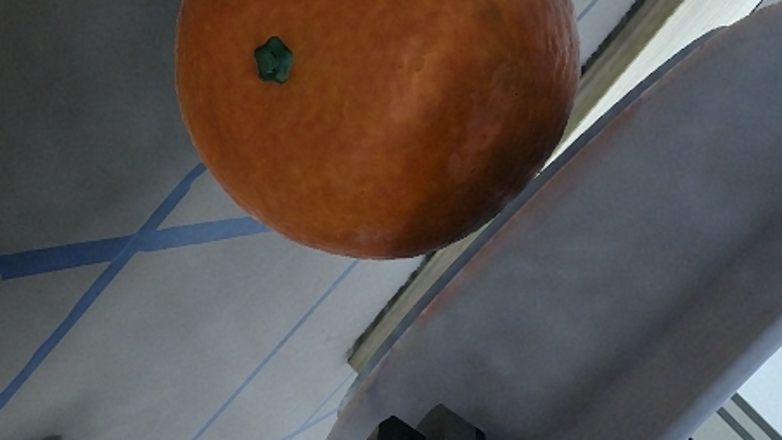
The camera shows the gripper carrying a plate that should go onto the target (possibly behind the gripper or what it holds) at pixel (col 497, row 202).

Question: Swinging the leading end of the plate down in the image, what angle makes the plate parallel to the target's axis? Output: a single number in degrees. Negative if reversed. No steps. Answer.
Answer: 0.0

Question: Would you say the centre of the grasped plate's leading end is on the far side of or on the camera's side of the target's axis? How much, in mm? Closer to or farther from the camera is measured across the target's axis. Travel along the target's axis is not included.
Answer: Unclear from this view: probably between 2.0 mm to the camera's side and 8.0 mm to the far side. I'd look again from closer, or from another side.

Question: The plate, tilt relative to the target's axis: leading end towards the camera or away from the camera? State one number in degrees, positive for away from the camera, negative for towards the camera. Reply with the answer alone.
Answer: -0.3
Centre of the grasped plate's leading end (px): [535, 227]
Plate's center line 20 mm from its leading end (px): [610, 302]
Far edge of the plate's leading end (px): [551, 244]
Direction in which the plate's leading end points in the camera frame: [-0.69, -0.70, 0.18]
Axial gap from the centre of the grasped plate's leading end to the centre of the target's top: 8.1 mm
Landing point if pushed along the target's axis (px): [505, 197]
